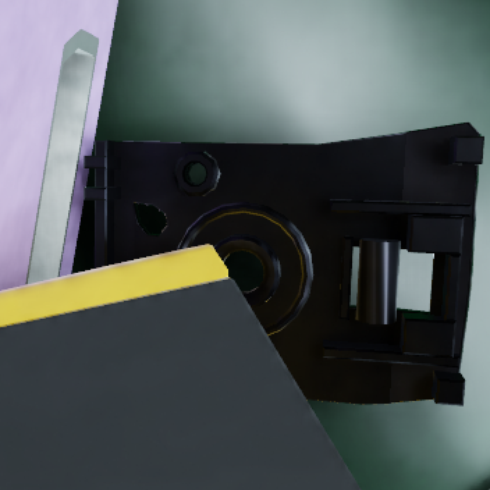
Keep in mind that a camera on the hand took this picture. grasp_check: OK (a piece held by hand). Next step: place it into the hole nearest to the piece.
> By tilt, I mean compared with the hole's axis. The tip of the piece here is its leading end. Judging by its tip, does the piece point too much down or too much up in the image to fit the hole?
down
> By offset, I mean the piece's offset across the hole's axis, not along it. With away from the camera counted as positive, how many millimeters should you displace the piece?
-6.2 mm
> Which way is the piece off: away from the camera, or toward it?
away
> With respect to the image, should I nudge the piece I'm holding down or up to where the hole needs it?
up
